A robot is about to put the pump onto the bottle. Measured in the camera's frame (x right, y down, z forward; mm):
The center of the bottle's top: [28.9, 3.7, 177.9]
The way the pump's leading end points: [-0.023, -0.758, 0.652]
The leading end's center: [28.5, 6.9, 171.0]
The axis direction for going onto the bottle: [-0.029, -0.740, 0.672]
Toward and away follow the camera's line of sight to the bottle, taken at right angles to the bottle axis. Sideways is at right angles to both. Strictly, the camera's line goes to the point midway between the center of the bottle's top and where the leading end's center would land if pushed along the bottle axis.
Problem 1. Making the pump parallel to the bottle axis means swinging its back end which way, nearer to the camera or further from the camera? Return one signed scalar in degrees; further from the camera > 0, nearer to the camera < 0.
-1
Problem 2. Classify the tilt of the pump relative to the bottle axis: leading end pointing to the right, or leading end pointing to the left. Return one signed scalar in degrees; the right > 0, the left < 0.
1
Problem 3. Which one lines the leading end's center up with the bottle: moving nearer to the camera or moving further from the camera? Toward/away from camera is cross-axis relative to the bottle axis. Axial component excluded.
further
